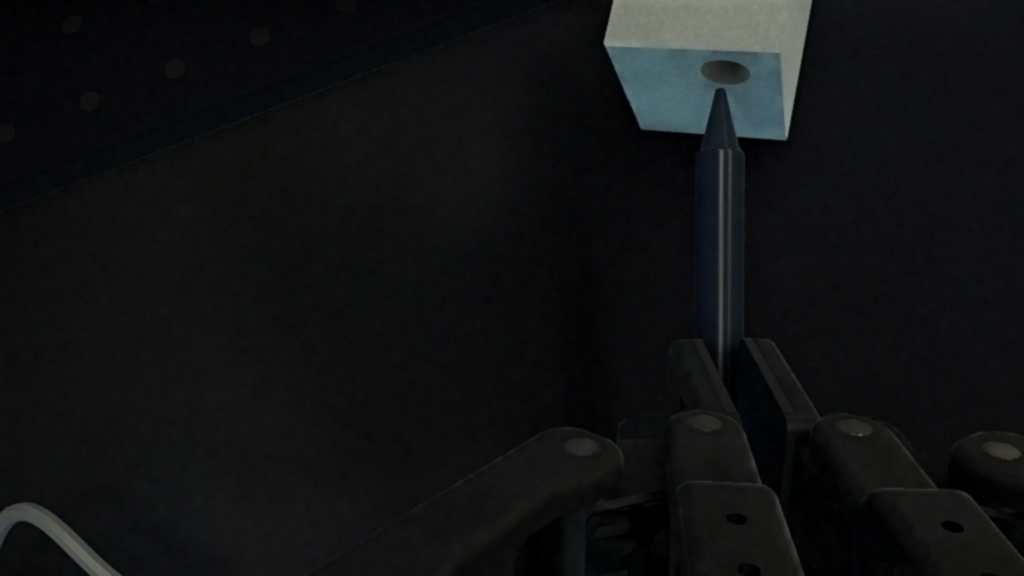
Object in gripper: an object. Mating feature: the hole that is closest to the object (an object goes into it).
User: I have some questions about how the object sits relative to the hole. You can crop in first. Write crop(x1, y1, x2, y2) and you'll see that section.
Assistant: crop(560, 0, 910, 350)
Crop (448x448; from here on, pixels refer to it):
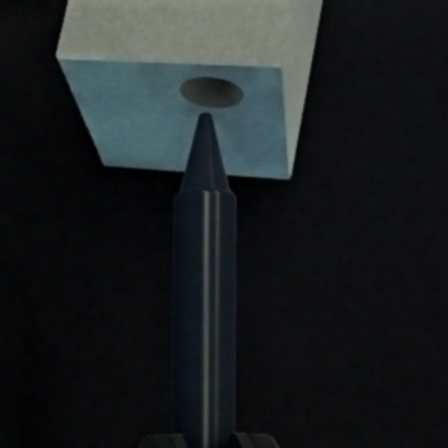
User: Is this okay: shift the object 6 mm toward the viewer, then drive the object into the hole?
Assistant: No. That move goes the wrong way. Swing the object's rear end 10° to the left and 6° toward the viewer, pivoting on its leading end. Shift the object 6 mm away from the viewer. Then slide it straight in.
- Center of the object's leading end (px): x=205, y=113
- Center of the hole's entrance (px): x=211, y=92
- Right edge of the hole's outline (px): x=243, y=97
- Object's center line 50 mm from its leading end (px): x=202, y=414
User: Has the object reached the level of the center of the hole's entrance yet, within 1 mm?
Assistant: No
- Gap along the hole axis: 7 mm
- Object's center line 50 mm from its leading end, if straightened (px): x=147, y=403
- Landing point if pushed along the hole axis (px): x=213, y=74
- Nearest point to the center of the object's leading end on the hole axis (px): x=203, y=130
